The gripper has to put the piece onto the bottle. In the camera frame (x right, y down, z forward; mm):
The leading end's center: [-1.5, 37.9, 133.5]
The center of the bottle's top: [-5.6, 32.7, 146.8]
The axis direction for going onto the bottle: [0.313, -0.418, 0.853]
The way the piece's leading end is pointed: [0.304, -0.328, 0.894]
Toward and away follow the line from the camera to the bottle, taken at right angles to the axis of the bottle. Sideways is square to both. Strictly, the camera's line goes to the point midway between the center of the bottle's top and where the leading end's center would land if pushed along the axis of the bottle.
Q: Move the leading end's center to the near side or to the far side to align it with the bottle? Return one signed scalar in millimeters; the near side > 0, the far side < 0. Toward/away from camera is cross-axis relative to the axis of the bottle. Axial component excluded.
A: -4

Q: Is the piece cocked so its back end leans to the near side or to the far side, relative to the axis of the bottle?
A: near side

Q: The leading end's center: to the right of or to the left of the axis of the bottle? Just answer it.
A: right
